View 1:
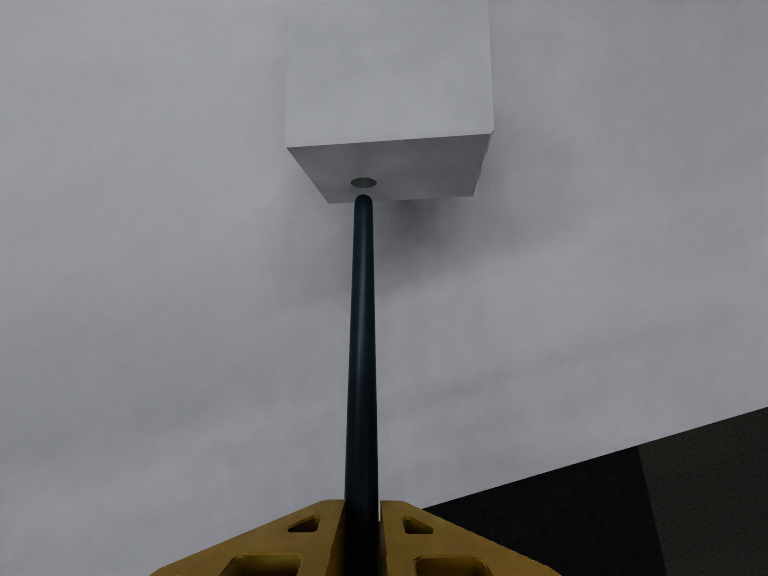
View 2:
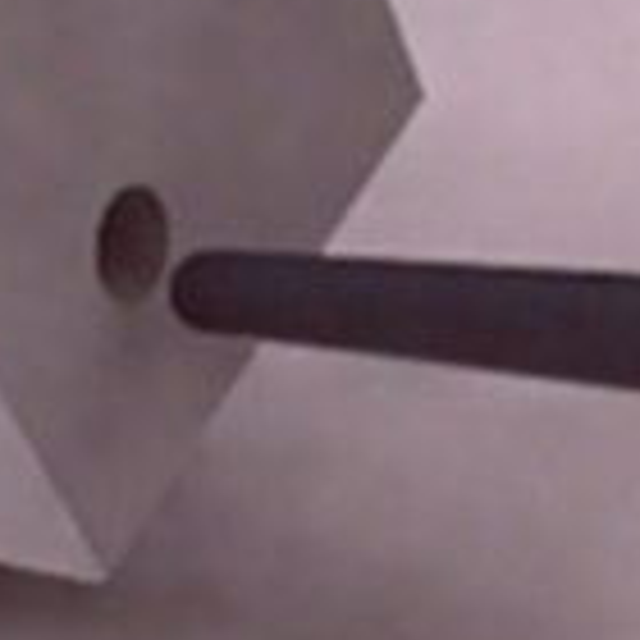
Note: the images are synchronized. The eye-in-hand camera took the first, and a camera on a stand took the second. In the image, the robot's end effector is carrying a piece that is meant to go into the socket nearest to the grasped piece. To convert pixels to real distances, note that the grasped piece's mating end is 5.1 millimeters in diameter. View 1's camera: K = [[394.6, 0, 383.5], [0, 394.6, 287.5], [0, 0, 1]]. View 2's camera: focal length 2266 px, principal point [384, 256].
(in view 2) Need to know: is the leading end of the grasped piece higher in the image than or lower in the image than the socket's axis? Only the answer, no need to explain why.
lower
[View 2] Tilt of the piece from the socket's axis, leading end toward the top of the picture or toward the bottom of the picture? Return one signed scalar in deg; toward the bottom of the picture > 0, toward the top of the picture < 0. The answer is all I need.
2
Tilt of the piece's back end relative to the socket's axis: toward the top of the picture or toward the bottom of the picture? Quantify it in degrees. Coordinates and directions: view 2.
2° up
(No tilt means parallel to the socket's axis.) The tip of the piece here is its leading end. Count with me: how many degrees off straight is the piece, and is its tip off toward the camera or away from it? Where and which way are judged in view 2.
2 degrees, away from the camera.
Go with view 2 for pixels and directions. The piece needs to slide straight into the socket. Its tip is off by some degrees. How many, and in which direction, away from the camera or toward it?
2 degrees, away from the camera.
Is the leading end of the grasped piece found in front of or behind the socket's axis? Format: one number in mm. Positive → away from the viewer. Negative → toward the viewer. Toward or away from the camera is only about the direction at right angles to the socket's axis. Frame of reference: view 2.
1.5
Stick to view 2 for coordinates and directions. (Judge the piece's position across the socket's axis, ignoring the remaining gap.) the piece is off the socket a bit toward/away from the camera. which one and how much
away, 1.5 mm
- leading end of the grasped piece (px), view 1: [363, 195]
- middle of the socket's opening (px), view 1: [363, 182]
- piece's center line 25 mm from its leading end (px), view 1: [362, 296]
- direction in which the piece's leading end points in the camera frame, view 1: [0.00, -0.98, 0.18]
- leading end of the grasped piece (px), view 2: [179, 288]
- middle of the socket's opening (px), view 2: [133, 244]
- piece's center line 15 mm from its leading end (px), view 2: [425, 312]
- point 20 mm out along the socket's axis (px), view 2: [470, 286]
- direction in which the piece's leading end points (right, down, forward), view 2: [-0.84, -0.07, 0.54]
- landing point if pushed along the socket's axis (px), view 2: [145, 283]
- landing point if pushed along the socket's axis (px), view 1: [363, 186]
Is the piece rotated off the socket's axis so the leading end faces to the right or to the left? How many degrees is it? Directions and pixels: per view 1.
0°
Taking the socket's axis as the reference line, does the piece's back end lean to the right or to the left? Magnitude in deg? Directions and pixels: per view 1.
0°
